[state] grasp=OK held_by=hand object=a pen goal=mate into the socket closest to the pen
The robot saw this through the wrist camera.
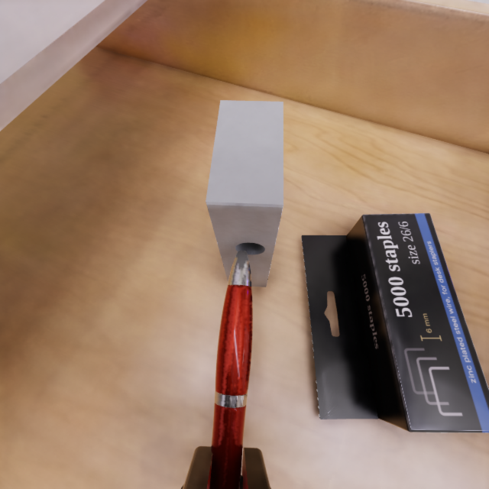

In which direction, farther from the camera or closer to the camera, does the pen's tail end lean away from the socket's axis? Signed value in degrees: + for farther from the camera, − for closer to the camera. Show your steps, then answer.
If it were straight, the pen would be seen about 67° from end-on
It's seen about 74° from end-on
Its tail end leans 74 - 67 = 7° farther from the camera, so its leading end points closer to the camera
=> 7
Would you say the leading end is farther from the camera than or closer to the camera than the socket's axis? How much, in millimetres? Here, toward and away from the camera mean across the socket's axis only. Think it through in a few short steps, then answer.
Leading end at (242, 251), socket at (250, 249)
Gap along the axis ≈ 2.7 mm
Pushed straight in, it lands at (242, 245)
Its miss has a component of 3.2 px closer to the camera
Scale that way ≈ 0.93 px/mm
Offset = 3.2 / 0.93 = 3.4 mm
=> 3.4 mm closer
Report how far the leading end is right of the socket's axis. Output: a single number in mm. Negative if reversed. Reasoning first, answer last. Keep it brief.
Leading end at (242, 251), socket at (250, 249)
Gap along the axis ≈ 2.7 mm
Pushed straight in, it lands at (242, 245)
Its miss has a component of 7.6 px left
Scale that way ≈ 2.31 px/mm
Offset = 7.6 / 2.31 = 3.3 mm
=> -3.3
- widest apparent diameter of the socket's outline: 30 px
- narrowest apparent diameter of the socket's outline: 12 px
